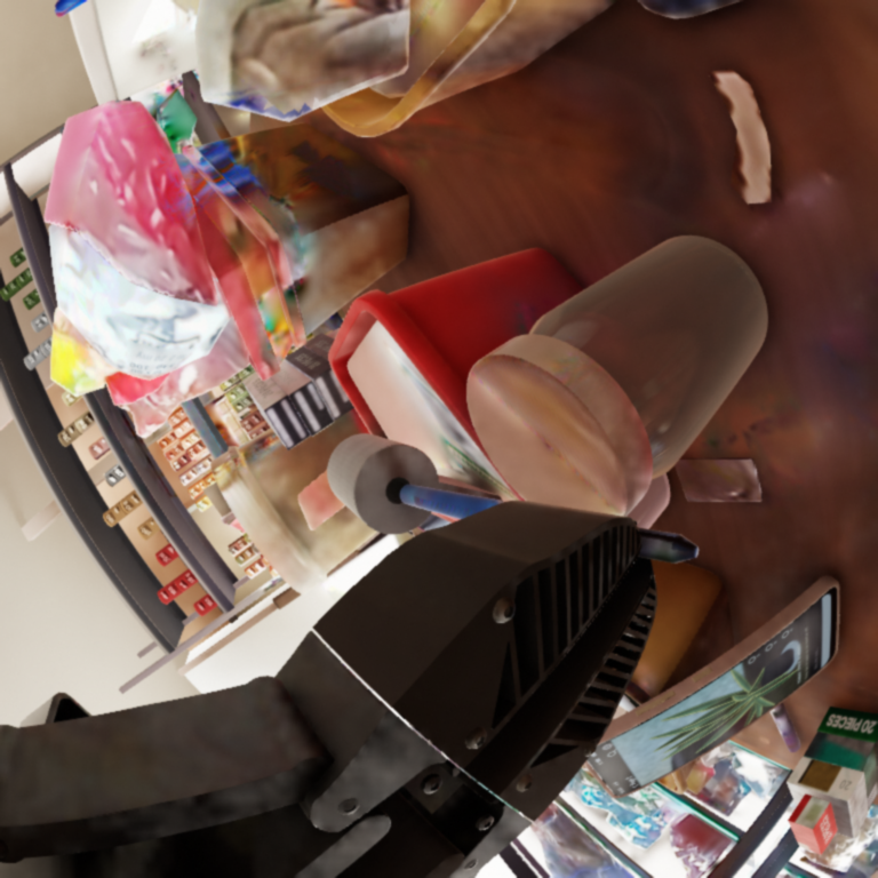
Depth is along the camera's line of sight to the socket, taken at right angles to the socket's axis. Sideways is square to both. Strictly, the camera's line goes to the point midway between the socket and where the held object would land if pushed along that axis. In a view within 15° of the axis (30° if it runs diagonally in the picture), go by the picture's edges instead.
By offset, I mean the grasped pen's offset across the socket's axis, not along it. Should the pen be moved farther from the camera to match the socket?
No
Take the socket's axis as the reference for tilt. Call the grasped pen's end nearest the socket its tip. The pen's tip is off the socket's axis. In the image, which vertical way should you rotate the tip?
Up
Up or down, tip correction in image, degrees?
Up 8°
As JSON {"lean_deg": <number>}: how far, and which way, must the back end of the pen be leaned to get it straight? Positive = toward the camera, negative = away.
{"lean_deg": 4}
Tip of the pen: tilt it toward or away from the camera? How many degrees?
Away, 4°
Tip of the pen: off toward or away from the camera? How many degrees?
Toward, 4°
